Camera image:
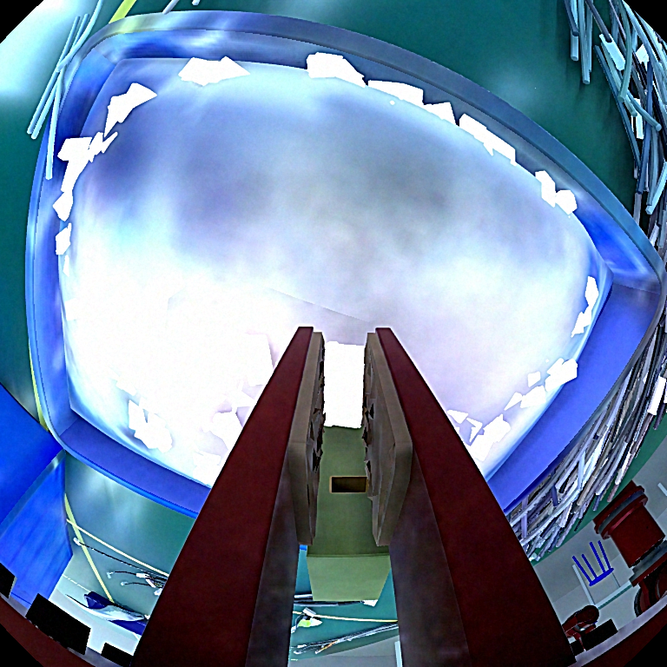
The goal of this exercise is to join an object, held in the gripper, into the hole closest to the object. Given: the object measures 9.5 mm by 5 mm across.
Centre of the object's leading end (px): (343, 424)
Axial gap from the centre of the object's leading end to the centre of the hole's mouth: 2.00 cm

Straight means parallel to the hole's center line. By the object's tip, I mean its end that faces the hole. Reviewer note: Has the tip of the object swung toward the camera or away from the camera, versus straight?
The tip has swung 12° toward the camera.

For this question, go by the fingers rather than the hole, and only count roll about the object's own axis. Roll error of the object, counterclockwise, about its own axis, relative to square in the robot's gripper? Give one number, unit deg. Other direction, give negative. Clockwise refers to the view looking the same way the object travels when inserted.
-16
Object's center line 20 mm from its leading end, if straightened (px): (345, 352)

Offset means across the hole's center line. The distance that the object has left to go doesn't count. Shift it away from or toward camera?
Toward

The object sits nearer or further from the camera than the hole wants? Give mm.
Further, 3.2 mm.
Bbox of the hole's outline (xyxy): [331, 476, 369, 492]
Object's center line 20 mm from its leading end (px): (345, 346)
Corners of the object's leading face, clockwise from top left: (328, 417), (363, 422), (359, 431), (322, 425)
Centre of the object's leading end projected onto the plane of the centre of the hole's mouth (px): (341, 476)

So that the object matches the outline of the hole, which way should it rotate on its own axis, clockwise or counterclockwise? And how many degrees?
Counterclockwise, 17°

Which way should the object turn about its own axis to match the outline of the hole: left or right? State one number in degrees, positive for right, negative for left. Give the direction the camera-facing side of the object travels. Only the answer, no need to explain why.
17
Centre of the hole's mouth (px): (349, 484)
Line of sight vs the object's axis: 63°
